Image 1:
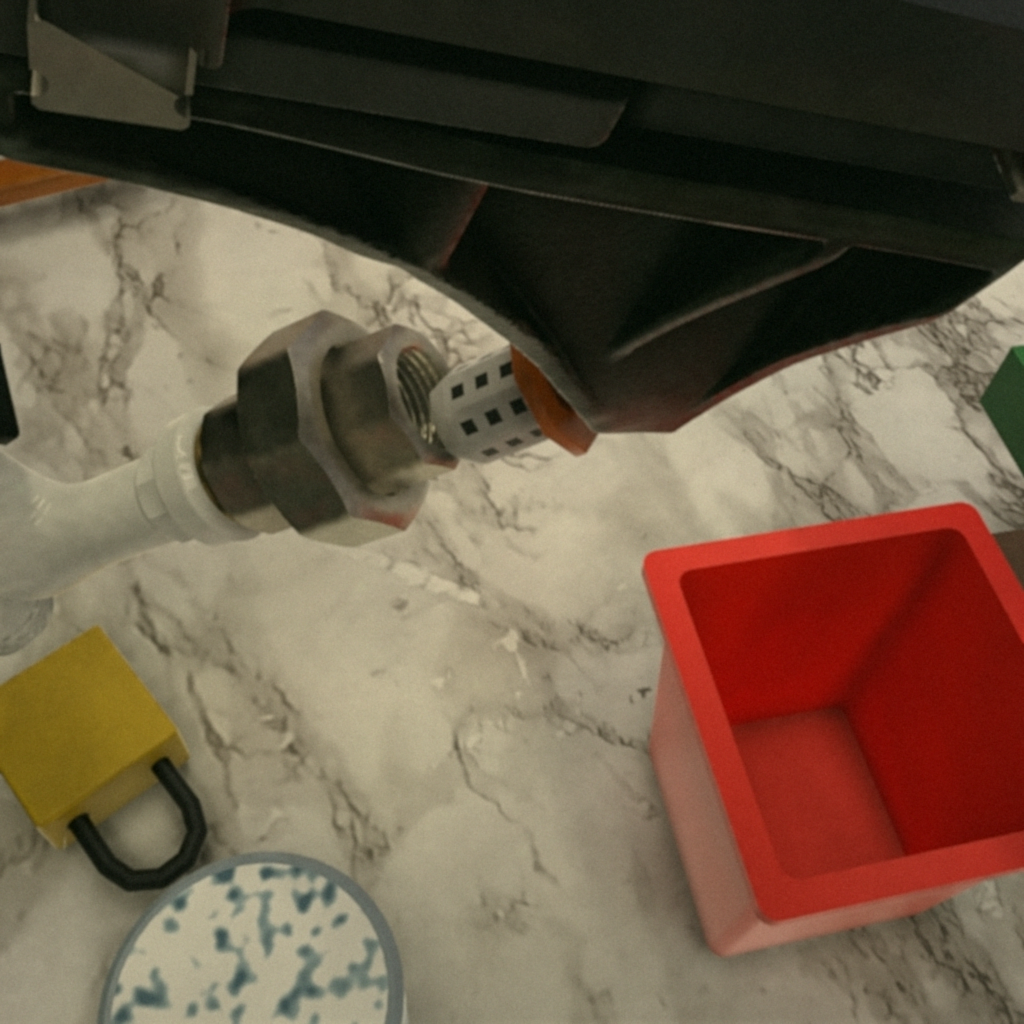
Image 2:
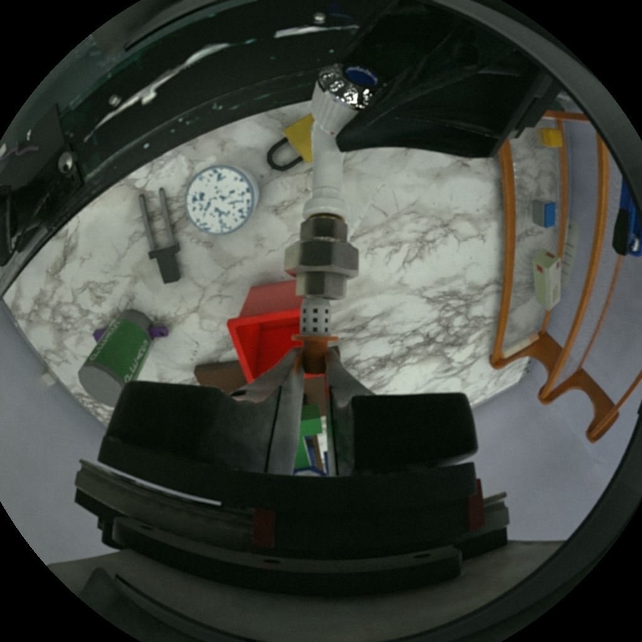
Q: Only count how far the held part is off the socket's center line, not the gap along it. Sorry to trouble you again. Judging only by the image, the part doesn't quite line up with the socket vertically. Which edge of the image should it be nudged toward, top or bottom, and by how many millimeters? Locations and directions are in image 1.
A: Top, 6 mm

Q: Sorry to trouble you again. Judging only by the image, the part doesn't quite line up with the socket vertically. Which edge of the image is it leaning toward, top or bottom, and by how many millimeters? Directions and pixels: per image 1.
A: Bottom, 6 mm

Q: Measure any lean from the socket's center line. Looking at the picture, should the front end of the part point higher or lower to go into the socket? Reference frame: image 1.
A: higher

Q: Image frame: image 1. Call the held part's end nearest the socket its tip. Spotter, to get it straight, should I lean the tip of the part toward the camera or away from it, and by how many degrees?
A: Toward the camera, 2°

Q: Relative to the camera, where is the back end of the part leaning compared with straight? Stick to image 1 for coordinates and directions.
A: Toward the camera

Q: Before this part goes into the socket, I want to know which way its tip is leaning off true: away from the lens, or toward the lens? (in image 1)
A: Away from the lens

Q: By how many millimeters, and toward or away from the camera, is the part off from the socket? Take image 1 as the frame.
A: 4 mm away from the camera.

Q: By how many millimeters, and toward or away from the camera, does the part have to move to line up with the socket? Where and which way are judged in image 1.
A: 4 mm toward the camera.

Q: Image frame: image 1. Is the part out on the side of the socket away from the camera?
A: Yes
